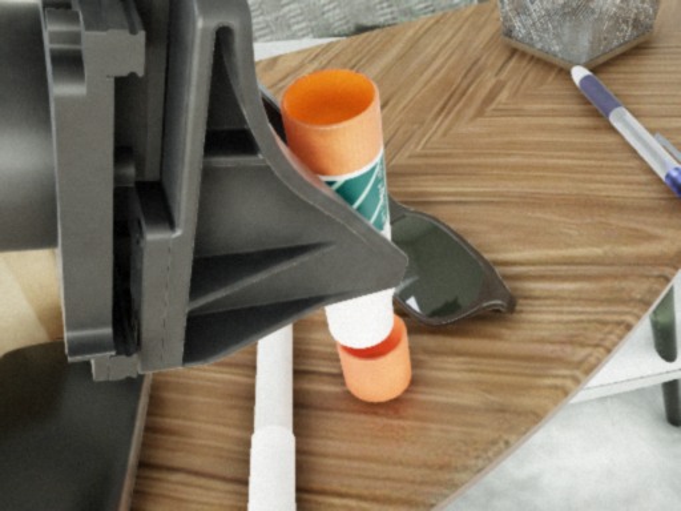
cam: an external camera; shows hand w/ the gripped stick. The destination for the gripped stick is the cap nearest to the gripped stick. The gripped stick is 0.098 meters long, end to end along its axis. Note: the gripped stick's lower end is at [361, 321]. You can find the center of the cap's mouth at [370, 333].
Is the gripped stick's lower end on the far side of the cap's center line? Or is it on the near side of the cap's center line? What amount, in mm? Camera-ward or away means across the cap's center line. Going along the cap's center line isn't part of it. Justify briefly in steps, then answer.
Bottom at [361, 321], cap at [370, 333]
Gap along the axis ≈ 10.7 mm
Pushed straight in, it lands at [364, 341]
Its miss has a component of 6.2 px to the near side
Scale that way ≈ 1.97 px/mm
Offset = 6.2 / 1.97 = 3.1 mm
Answer: Near side, 3.1 mm
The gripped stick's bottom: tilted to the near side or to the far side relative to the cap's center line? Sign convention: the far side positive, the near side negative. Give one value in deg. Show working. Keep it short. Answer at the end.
Bottom at [361, 321]
50 mm back along its center line: [347, 223]
If it were straight, that would be at [340, 212]
The difference has a component of 11.4 px to the near side
At about 1.93 px/mm, that's 11.4 / 1.93 = 5.9 mm
Its upper end leans asin(5.9 / 50) = 7° that way, so its bottom points to the far side
Answer: 7
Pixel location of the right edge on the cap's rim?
[402, 328]
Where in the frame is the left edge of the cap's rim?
[338, 339]
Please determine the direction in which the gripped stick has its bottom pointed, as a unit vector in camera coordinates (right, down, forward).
[0.11, 0.67, 0.73]
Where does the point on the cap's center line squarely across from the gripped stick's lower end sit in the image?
[367, 313]
